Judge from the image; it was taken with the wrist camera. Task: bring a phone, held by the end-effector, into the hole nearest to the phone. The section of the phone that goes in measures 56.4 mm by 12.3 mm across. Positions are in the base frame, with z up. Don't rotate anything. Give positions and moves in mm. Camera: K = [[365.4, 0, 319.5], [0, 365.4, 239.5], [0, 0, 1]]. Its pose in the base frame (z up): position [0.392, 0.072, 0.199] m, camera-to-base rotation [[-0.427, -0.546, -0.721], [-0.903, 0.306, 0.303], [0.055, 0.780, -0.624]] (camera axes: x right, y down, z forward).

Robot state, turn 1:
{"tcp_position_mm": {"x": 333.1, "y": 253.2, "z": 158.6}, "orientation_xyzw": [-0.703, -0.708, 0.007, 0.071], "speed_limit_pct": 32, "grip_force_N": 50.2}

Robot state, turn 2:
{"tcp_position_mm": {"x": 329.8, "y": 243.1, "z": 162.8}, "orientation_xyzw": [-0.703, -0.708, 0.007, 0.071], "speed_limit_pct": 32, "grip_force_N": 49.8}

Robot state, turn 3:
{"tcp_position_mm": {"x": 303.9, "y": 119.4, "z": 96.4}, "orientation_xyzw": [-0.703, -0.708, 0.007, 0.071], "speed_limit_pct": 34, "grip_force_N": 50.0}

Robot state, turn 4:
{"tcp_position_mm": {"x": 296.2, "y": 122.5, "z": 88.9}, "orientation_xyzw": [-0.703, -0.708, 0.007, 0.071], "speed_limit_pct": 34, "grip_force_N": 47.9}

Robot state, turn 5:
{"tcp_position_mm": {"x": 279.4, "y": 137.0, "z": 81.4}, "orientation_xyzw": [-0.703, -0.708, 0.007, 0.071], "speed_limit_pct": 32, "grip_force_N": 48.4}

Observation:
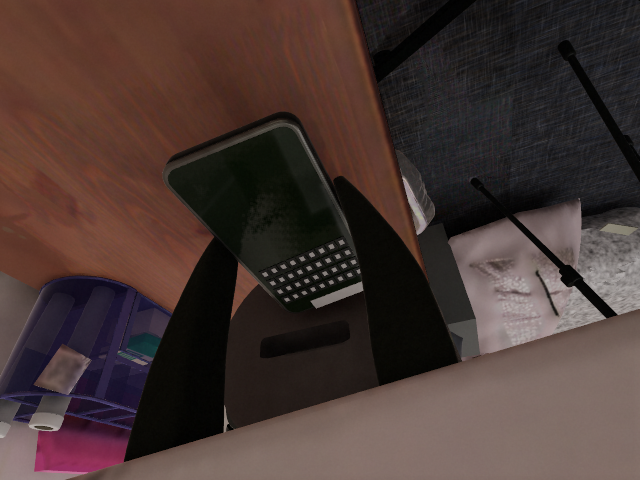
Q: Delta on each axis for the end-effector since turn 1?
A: {"x": -53.7, "y": -116.2, "z": -77.2}
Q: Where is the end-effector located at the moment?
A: {"x": 279.4, "y": 137.0, "z": 81.4}
